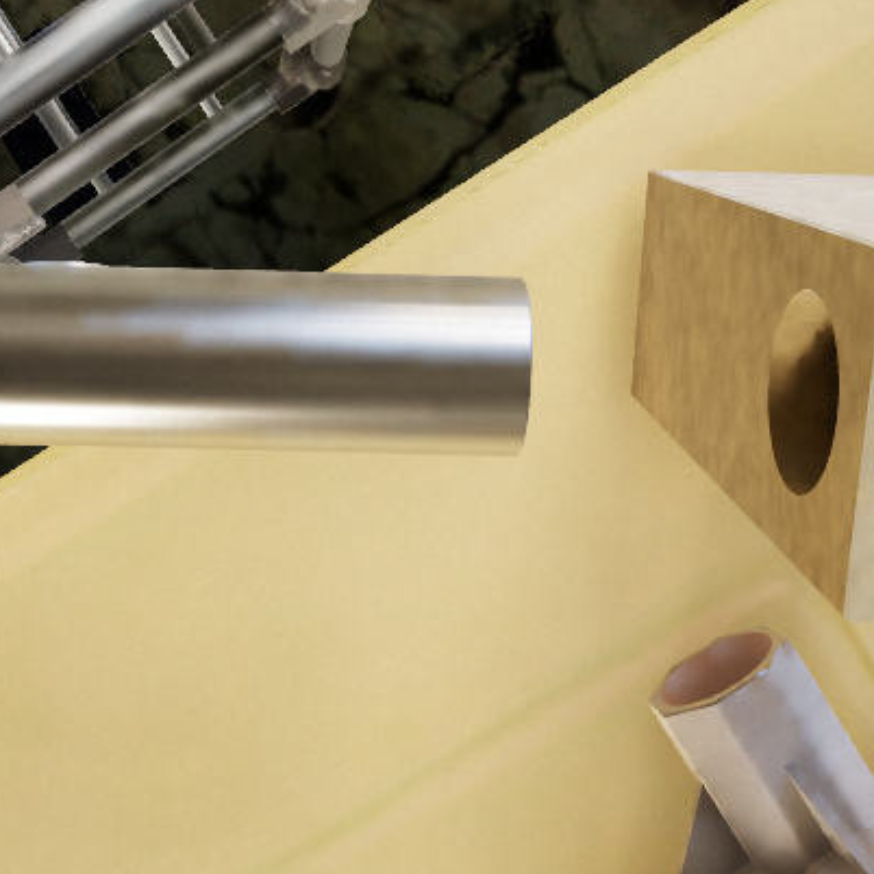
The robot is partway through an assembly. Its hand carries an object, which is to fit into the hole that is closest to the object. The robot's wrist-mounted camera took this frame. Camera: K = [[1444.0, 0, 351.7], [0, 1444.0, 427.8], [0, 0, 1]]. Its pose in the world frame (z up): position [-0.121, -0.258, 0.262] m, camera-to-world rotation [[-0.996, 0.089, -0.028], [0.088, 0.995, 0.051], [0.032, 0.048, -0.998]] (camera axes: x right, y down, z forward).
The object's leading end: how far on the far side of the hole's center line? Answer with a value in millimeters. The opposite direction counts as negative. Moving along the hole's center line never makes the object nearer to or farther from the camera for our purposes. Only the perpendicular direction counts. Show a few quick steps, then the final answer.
Leading end at x=520, y=367, hole at x=801, y=392
Gap along the axis ≈ 33.6 mm
Pushed straight in, it lands at x=796, y=373
Its miss has a component of 5.7 px farther from the camera
Scale that way ≈ 2.83 px/mm
Offset = 5.7 / 2.83 = 2.0 mm
Answer: 2.0
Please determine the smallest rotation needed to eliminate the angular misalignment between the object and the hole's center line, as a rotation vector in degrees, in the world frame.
[0, -1, 0]
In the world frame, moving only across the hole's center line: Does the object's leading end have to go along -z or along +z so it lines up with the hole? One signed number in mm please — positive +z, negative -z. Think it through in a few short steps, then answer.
Move down in the image ≈ 2.3 mm, along [0.11, 0.99, 0.01]
Move farther from the camera ≈ -2.0 mm, along [0.00, 0.01, -1.00]
z: 2.3 × 0.01 + -2.0 × -1.0 = 2.0 mm
Answer: 2.0
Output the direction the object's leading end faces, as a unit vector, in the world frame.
[-0.99, 0.11, 0.02]
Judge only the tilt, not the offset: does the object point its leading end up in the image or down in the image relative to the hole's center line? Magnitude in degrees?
0°
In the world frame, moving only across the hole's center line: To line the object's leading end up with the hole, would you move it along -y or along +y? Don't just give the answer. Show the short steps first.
Move down in the image ≈ 2.3 mm, along [0.11, 0.99, 0.01]
Move farther from the camera ≈ -2.0 mm, along [0.00, 0.01, -1.00]
y: 2.3 × 0.99 + -2.0 × 0.01 = 2.3 mm
Answer: +y
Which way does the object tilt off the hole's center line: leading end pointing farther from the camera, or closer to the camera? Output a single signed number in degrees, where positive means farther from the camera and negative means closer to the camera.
-1
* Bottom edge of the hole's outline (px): x=797, y=495
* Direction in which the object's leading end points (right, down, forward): [1.00, 0.02, 0.01]
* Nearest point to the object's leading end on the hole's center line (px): x=522, y=386
